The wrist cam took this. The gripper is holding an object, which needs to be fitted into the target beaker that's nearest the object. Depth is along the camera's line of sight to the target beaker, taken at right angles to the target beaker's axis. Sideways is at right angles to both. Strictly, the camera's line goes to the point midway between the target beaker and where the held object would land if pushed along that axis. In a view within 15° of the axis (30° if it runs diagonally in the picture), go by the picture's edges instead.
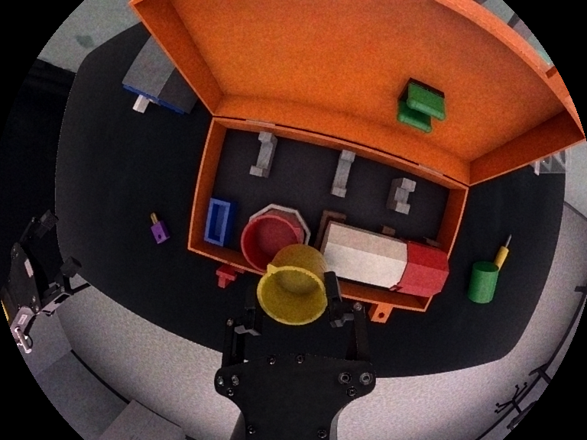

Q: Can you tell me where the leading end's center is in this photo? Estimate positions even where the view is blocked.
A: (299, 270)

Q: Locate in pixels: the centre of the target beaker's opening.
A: (269, 245)

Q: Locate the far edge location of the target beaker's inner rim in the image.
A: (258, 267)

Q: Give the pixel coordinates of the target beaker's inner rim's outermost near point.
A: (281, 220)

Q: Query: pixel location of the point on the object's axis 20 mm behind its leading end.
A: (296, 281)

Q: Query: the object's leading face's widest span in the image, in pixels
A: 56

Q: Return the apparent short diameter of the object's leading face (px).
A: 50

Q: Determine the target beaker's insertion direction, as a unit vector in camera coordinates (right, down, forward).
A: [0.12, -0.15, 0.98]

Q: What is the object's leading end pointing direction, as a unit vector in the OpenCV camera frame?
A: [0.15, -0.22, 0.96]

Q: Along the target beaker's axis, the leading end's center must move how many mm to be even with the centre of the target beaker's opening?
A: Unclear at this size: about 5 to 26 mm. A closer look would help.

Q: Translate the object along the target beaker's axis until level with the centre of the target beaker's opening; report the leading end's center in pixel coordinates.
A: (301, 264)

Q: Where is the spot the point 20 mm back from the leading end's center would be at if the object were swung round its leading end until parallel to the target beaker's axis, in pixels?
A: (297, 280)

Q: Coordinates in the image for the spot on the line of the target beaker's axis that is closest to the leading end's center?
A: (265, 249)

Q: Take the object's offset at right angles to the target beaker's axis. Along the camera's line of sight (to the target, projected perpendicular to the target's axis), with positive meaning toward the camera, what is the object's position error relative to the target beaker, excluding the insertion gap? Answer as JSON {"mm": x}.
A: {"mm": -2.8}

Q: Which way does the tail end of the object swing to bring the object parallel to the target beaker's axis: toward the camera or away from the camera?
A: toward

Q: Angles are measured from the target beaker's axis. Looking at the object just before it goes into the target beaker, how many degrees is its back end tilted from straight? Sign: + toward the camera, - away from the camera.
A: -4°

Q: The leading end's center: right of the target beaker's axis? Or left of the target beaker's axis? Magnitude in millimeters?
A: 33.5 mm right

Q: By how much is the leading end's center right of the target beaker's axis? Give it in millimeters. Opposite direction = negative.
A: 33.5

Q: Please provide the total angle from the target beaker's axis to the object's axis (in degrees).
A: 4
